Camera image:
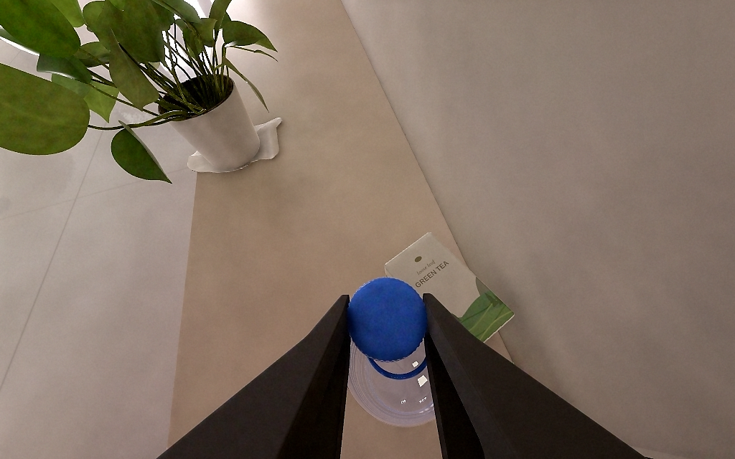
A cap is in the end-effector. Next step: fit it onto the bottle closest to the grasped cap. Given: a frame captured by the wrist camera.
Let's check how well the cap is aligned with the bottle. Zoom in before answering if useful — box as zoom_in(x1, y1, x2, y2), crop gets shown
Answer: zoom_in(320, 230, 480, 390)
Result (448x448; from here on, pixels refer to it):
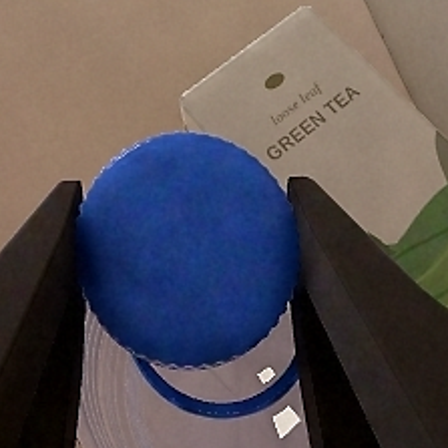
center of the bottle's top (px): (214, 296)
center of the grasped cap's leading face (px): (185, 252)
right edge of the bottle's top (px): (306, 294)
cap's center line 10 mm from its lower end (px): (186, 244)
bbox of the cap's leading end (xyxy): [80, 147, 293, 369]
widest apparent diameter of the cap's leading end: 224 px
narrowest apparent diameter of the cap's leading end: 212 px
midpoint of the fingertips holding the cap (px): (184, 211)
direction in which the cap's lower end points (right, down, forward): [0.05, 0.40, 0.92]

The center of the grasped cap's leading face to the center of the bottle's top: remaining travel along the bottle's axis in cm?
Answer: Can't tell exactly from nearly end-on: probably 0.2 to 1.5 cm. A side view would settle it.
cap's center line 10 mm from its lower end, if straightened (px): (179, 234)
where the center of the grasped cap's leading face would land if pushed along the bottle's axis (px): (188, 263)

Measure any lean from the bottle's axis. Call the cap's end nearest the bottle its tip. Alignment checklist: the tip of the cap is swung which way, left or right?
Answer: left

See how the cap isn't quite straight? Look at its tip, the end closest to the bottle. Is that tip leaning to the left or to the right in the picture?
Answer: Left

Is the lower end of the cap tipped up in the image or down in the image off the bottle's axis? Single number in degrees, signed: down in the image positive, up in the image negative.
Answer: -7

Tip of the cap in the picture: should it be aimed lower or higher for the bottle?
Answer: lower

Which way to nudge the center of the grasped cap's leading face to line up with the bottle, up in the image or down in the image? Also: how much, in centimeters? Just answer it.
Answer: down, 0.5 cm

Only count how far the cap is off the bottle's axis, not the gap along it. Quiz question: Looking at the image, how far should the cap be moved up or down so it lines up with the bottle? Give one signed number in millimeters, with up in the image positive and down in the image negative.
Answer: -5 mm

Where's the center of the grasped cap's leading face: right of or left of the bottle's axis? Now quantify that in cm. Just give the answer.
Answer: left, 0.4 cm

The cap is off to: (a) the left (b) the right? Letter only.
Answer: a
